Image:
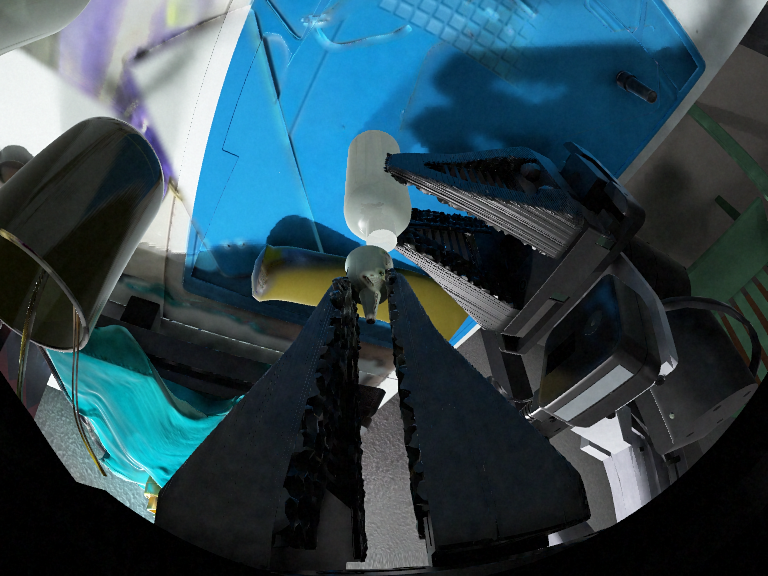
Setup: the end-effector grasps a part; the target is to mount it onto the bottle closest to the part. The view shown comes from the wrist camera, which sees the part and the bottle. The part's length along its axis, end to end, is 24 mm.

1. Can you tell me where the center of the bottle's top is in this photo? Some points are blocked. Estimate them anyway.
[381, 241]
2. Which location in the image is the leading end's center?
[369, 264]
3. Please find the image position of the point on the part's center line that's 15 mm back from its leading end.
[369, 298]
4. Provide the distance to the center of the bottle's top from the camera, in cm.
12.6 cm
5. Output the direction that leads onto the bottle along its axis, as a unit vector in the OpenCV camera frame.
[-0.05, -0.72, 0.69]
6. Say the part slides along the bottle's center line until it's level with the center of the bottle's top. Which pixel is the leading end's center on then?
[368, 234]
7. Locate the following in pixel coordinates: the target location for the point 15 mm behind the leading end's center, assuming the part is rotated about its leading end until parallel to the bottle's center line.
[370, 300]
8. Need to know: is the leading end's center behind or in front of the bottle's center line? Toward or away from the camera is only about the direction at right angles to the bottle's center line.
In front
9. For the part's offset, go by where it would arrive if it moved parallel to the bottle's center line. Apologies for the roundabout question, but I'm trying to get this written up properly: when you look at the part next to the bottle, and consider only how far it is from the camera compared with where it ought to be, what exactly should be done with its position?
Move it farther from the camera
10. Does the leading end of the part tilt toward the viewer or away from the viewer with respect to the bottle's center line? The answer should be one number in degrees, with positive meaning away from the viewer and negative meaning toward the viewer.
4
